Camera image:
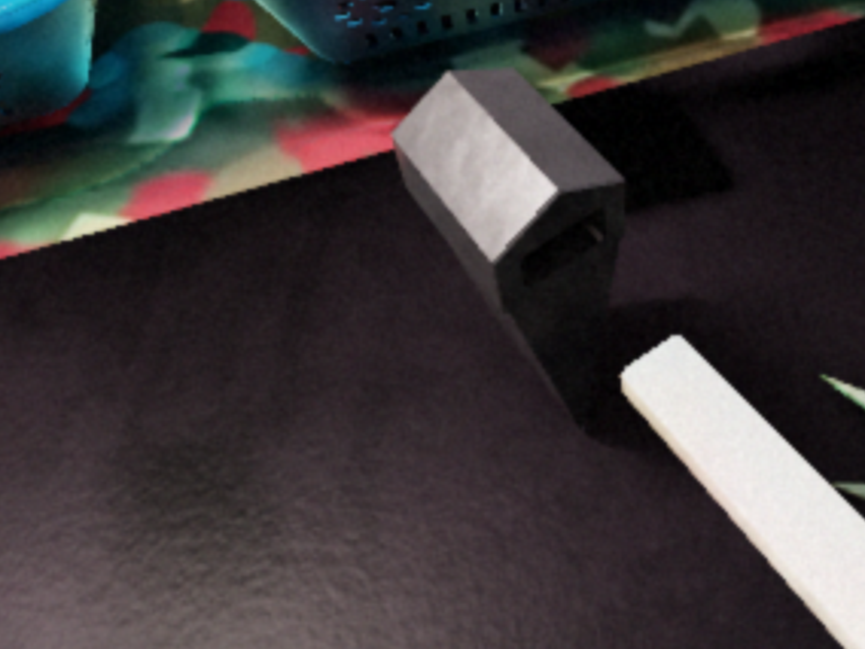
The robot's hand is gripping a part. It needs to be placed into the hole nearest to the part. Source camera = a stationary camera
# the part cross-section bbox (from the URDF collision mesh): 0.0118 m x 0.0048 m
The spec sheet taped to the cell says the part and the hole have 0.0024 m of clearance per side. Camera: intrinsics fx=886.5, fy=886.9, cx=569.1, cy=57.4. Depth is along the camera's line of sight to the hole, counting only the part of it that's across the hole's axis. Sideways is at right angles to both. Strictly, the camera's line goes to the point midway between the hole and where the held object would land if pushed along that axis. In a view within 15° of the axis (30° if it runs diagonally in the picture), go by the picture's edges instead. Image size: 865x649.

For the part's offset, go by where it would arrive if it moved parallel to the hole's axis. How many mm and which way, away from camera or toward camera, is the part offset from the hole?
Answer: 5 mm away from the camera.

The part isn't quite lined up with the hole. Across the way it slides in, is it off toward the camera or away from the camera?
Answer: away

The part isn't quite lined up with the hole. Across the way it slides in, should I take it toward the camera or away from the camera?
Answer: toward

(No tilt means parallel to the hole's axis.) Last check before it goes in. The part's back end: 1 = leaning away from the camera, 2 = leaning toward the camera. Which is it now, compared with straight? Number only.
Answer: 2
